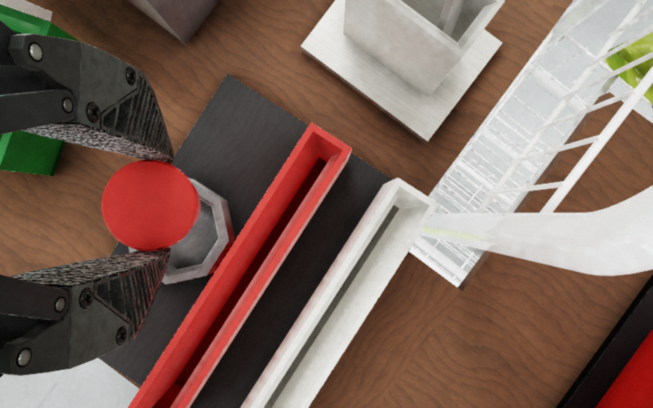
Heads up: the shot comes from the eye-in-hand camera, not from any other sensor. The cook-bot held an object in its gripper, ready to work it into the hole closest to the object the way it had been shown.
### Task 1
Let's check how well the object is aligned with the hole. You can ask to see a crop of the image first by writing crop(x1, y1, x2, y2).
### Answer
crop(30, 50, 290, 310)
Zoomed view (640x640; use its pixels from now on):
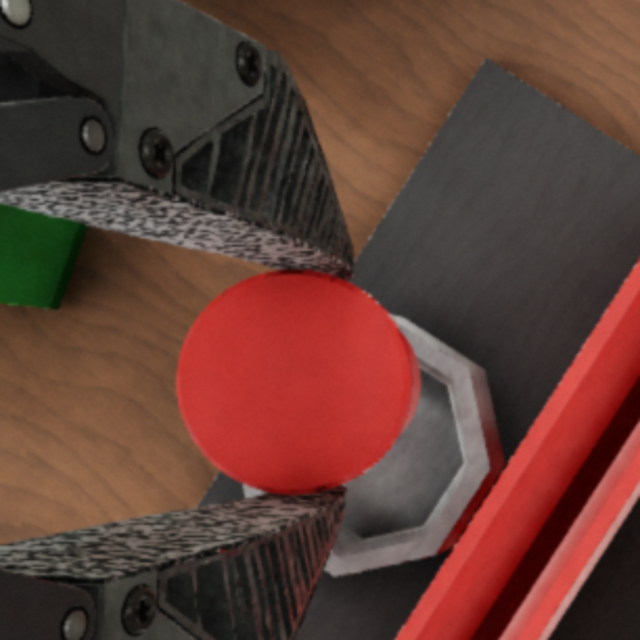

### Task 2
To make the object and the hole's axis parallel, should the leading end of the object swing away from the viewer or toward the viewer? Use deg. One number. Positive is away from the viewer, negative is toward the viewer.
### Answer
-7

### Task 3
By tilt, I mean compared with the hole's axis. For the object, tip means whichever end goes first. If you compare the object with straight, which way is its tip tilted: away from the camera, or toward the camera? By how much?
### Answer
Away from the camera, 7 degrees

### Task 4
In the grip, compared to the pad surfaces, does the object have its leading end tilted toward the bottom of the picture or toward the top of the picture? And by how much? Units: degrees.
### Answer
0°

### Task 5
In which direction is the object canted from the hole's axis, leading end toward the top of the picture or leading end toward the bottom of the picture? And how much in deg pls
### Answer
Up, 1°

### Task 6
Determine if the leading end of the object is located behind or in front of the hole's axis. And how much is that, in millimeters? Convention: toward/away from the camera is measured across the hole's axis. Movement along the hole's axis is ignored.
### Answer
In front, 1.0 mm

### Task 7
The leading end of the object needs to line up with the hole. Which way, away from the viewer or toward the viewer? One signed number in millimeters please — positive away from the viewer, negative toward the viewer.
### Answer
1.0

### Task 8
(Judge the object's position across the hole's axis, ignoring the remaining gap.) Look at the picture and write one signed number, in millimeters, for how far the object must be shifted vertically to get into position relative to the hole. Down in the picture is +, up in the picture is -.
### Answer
+13.3 mm

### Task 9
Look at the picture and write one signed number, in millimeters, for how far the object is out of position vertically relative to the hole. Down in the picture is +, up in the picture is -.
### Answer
-13.3 mm
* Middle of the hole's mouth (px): [359, 444]
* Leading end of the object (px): [342, 382]
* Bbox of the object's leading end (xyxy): [261, 305, 421, 460]
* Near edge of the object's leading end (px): [421, 378]
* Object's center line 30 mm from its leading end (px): [299, 382]
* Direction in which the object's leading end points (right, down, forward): [-0.10, 0.01, 0.99]
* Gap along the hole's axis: 10.9 mm
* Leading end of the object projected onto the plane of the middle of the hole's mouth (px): [360, 383]
